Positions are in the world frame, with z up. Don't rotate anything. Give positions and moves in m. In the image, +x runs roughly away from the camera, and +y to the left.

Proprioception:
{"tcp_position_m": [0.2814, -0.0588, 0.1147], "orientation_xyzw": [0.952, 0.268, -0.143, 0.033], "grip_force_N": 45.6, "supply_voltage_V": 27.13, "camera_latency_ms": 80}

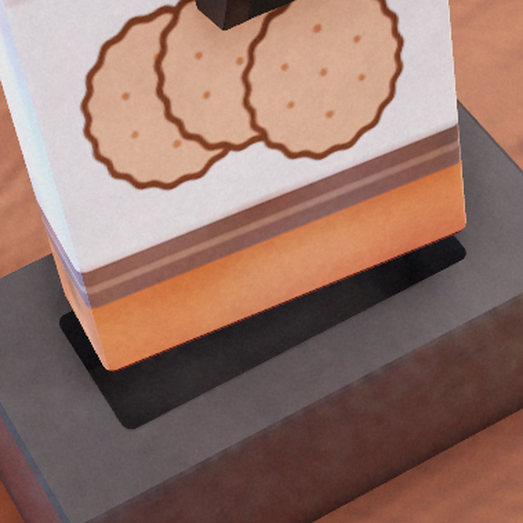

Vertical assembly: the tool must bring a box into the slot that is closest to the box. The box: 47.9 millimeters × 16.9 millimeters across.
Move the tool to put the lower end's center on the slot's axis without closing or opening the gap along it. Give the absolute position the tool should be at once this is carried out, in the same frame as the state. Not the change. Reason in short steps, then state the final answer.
Now at [0.2814, -0.0588, 0.1147]
Move by [-0.0005, 0.0000, 0.0000]
x: 0.2814 - 0.0005 = 0.2809
y: -0.0588 + 0.0000 = -0.0588
z: 0.1147 + 0.0000 = 0.1147
Final answer: [0.2809, -0.0588, 0.1147]
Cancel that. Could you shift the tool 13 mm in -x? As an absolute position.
[0.2684, -0.0588, 0.1147]
